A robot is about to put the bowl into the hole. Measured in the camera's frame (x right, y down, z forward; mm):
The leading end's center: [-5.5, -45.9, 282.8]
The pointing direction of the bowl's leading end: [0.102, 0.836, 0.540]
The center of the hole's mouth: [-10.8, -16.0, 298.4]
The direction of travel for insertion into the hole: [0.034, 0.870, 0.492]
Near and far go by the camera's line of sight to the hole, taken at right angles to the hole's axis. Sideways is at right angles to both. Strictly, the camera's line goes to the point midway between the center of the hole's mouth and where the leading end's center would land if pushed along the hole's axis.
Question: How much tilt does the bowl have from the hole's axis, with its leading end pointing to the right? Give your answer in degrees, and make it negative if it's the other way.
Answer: 4
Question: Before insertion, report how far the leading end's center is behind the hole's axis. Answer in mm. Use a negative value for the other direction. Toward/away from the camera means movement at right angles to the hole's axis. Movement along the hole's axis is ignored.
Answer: 0.9
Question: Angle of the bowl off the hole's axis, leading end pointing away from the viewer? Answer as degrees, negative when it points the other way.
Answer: 3
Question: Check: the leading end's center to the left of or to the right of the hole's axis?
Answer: Right
